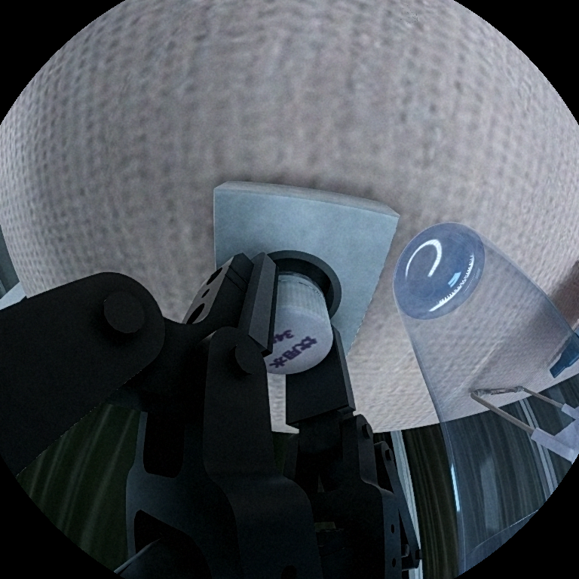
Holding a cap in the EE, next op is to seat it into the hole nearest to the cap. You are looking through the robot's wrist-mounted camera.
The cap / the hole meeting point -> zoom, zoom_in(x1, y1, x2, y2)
zoom_in(220, 230, 390, 400)
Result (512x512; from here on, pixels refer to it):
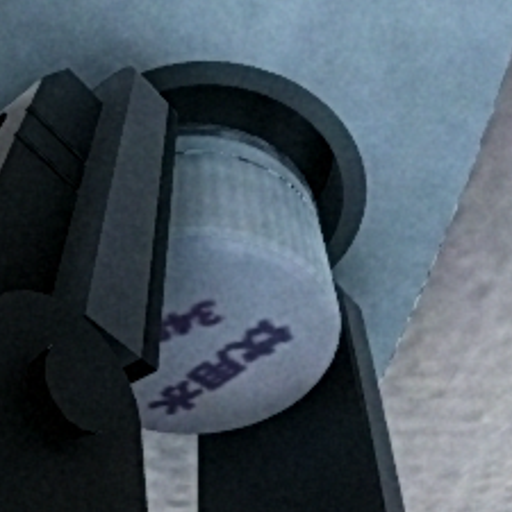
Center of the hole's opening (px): [209, 204]
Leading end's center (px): [190, 236]
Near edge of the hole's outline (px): [220, 84]
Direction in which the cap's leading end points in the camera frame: [-0.05, -0.54, 0.84]
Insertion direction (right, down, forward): [0.04, -0.57, 0.82]
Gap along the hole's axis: 4 mm
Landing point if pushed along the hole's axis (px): [192, 216]
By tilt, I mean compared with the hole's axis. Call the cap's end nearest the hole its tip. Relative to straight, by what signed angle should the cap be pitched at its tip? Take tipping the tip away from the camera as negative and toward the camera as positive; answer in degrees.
+2°
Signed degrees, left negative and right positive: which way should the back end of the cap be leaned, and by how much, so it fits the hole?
-5°
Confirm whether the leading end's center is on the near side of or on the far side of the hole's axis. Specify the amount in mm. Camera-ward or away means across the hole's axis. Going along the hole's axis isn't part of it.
Far side, 2 mm
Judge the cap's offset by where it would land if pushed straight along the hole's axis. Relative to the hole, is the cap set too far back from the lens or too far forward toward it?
Too far back from the lens, 2 mm.
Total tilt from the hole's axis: 6°
